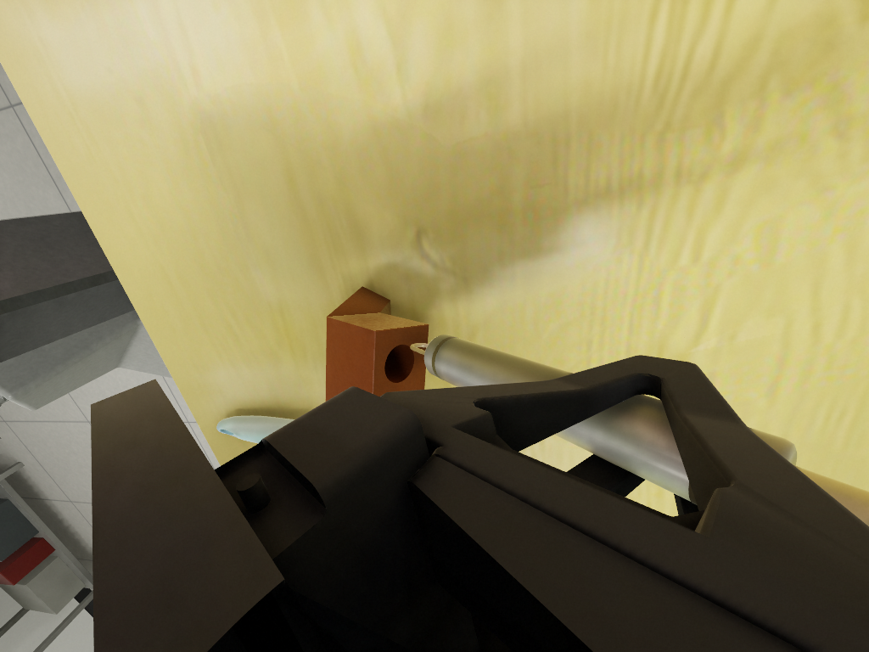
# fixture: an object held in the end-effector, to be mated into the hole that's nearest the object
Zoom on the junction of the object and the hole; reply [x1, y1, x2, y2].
[300, 210, 530, 440]
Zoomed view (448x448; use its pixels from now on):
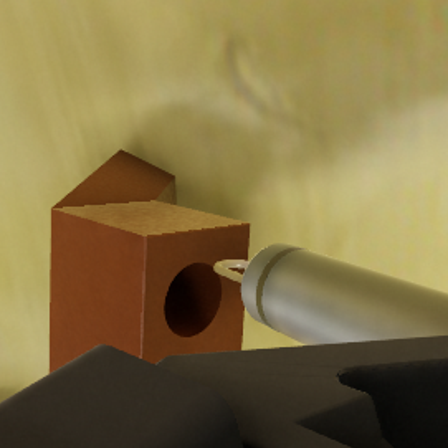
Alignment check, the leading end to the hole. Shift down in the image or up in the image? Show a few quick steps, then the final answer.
Leading end at (224, 263), hole at (194, 299)
Gap along the axis ≈ 9.1 mm
Pushed straight in, it lands at (200, 256)
Its miss has a component of 43.6 px up in the image
Scale that way ≈ 3.81 px/mm
Offset = 43.6 / 3.81 = 11.4 mm
Answer: Down
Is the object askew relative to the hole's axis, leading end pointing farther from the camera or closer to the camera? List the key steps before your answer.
Leading end at (224, 263)
50 mm back along its center line: (362, 318)
If it were straight, that would be at (396, 314)
The difference has a component of 25.8 px closer to the camera
At about 2.5 px/mm, that's 25.8 / 2.5 = 10.3 mm
Its rear end leans asin(10.3 / 50) = 12° that way, so its leading end points farther from the camera
Answer: Farther
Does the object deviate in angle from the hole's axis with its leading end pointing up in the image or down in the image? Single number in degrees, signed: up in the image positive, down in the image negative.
3
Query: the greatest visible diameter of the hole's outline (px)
78 px
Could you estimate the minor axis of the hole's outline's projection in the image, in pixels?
54 px
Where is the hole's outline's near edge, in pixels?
(167, 291)
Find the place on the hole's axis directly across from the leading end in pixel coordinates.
(218, 308)
